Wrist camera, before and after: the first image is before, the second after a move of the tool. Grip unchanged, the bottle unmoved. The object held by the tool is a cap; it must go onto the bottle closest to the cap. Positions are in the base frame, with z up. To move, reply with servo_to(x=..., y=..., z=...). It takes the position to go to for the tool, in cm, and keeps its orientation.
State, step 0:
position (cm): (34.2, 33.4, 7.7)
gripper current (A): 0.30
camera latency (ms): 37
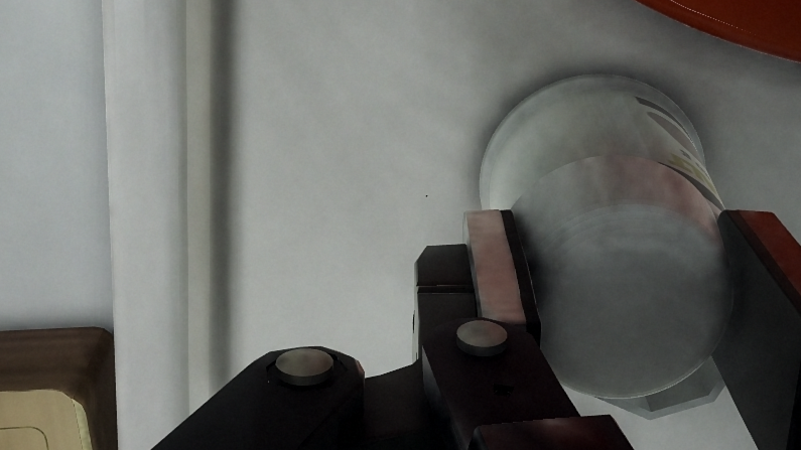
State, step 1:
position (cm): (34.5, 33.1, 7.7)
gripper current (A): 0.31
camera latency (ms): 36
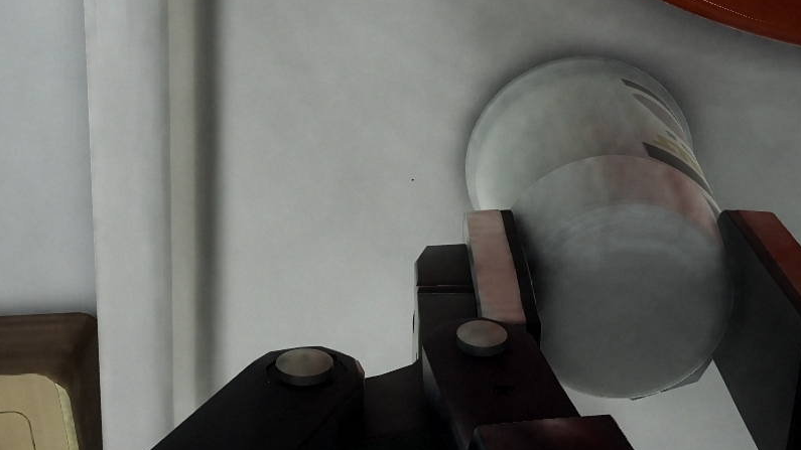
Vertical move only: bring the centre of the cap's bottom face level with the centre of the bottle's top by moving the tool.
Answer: servo_to(x=34.5, y=33.1, z=7.3)
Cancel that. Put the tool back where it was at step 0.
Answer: servo_to(x=34.2, y=33.4, z=7.7)
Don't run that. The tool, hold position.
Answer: servo_to(x=34.5, y=33.1, z=7.7)
